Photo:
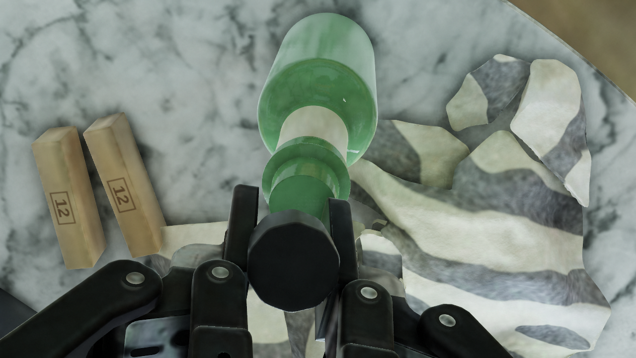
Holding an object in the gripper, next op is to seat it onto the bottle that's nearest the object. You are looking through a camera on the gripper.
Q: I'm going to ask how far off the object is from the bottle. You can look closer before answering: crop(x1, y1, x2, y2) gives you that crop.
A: crop(190, 130, 400, 340)
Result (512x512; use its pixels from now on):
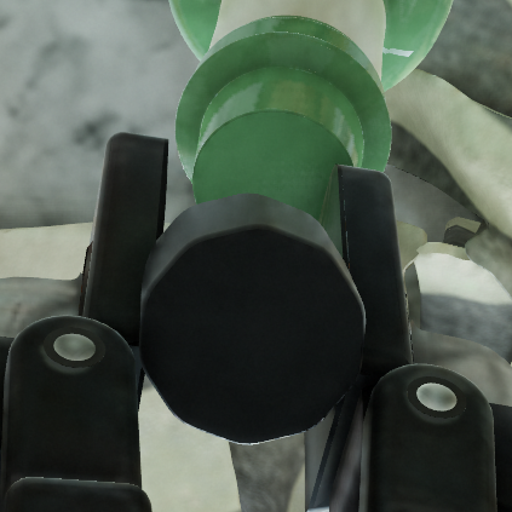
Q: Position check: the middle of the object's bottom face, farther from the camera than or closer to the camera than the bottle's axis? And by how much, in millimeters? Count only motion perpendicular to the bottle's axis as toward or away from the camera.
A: Closer, 1.3 mm
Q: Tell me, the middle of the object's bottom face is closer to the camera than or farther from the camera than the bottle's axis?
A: Closer
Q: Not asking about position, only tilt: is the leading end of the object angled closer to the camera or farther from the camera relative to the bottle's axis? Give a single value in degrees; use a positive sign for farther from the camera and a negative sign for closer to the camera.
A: 13
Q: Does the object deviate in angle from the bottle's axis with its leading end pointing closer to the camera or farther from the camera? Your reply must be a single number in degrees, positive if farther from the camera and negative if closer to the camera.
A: 13
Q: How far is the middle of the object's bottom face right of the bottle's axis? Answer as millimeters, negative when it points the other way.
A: -1.1
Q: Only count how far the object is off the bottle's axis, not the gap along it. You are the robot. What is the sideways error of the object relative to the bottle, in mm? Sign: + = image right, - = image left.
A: -1.1 mm
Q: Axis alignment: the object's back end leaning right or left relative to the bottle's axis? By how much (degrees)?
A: Right, 5°
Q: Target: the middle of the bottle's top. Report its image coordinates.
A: [274, 186]
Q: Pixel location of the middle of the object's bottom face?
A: [244, 296]
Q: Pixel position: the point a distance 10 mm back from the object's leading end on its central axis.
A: [248, 325]
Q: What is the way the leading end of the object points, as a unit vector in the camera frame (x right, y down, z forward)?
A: [-0.08, -0.19, 0.98]
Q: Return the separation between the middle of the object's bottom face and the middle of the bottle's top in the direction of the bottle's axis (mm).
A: 30.6 mm
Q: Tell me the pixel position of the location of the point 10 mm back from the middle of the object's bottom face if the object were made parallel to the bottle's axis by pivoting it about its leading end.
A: [235, 344]
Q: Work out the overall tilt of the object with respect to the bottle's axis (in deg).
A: 14°
